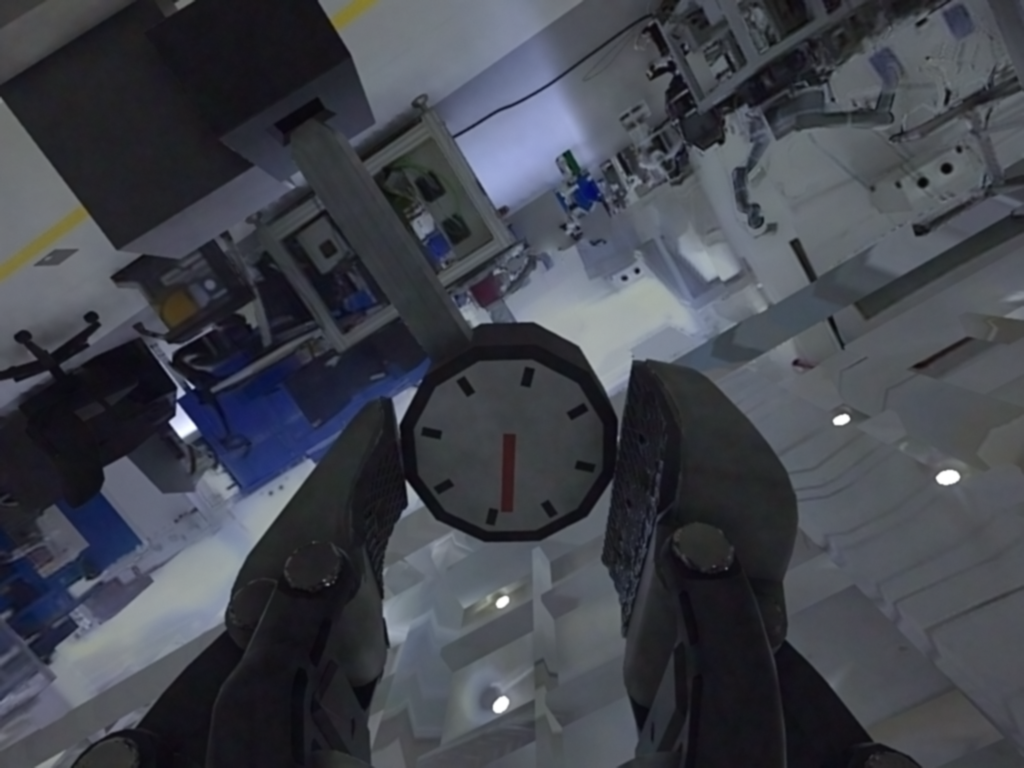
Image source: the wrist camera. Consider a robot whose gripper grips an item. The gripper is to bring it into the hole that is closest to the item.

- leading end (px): [305, 126]
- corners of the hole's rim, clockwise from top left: [267, 128], [323, 94], [334, 114], [284, 145]
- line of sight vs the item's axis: 76 deg
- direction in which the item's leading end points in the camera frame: [-0.53, -0.81, -0.27]
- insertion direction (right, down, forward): [-0.52, -0.83, -0.20]
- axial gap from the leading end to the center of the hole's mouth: 4.1 mm
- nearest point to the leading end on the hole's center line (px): [315, 139]
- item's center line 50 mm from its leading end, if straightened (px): [451, 352]
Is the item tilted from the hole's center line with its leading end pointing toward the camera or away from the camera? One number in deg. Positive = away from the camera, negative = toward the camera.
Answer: -4
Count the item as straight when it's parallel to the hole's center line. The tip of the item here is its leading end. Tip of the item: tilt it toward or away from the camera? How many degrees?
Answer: Away, 4°
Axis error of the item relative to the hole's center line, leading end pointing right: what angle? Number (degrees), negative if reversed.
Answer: -1
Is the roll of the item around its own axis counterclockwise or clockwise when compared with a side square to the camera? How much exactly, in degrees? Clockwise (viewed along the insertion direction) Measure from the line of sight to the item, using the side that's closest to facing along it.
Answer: counterclockwise, 14 deg
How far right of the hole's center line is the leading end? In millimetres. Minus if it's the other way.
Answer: -0.2
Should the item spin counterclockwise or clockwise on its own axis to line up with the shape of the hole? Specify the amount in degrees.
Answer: clockwise, 12 deg
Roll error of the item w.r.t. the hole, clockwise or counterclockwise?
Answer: counterclockwise
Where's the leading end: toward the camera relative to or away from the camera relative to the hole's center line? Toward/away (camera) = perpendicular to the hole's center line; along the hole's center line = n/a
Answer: toward
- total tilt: 4 deg
